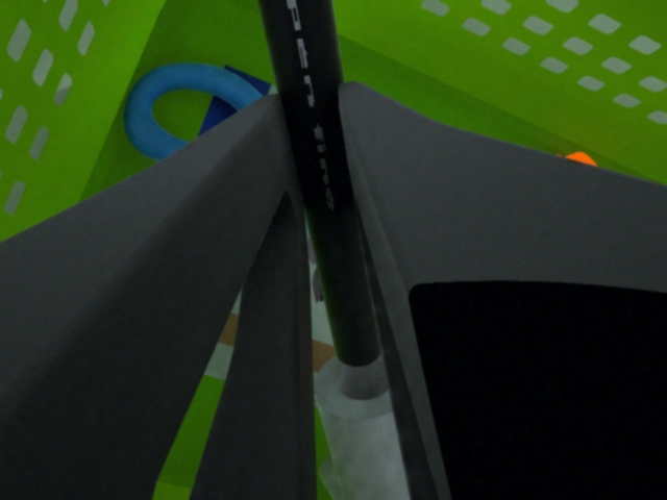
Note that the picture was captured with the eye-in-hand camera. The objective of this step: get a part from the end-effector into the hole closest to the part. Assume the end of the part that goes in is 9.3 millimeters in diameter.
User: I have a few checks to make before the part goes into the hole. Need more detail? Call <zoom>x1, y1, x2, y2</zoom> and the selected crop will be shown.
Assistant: <zoom>230, 180, 490, 440</zoom>
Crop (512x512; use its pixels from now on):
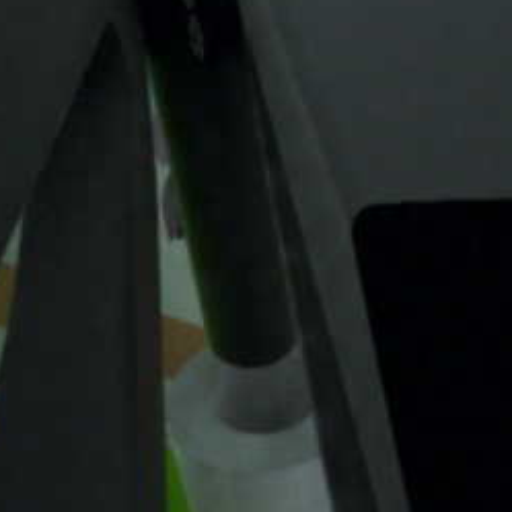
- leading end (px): x=254, y=337
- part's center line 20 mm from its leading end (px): x=225, y=177
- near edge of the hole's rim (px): x=275, y=433
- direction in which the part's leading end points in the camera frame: [0.16, 0.81, 0.56]
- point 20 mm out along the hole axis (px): x=231, y=227
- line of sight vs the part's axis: 44 deg
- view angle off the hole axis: 47 deg
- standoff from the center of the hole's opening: 5 mm
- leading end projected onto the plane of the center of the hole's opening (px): x=262, y=375
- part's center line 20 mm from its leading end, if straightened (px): x=218, y=166

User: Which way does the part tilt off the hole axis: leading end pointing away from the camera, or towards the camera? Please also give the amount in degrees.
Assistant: 6 deg away

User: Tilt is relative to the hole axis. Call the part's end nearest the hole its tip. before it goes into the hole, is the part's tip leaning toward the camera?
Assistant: no

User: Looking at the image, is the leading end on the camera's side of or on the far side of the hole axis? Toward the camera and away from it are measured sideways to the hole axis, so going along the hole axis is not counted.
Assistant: far side

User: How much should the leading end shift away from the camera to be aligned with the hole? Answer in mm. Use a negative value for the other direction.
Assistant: -3

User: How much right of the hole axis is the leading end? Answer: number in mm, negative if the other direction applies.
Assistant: 0

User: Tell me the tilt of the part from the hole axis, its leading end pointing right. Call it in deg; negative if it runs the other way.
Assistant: -1
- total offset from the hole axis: 3 mm
